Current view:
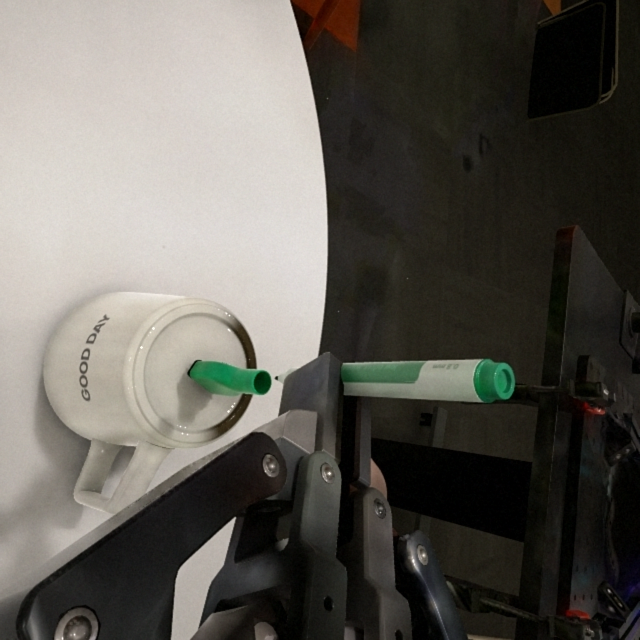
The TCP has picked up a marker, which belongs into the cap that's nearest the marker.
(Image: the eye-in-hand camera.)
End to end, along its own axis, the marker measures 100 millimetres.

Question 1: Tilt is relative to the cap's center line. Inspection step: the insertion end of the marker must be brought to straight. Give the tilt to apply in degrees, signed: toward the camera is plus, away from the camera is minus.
7°
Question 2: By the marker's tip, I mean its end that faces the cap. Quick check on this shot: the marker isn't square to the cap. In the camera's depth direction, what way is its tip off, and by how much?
Away from the camera, 7°
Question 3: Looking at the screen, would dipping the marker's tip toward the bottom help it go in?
No
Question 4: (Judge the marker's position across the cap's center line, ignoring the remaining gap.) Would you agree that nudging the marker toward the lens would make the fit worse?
Yes
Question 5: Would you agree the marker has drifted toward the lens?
Yes
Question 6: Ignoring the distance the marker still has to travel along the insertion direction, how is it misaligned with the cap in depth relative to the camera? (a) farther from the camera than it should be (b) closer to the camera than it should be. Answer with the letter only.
b
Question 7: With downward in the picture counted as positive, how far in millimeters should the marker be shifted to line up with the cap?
+2.2 mm
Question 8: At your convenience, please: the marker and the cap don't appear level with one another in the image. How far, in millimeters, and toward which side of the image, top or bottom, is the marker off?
Toward the top, 2.2 mm
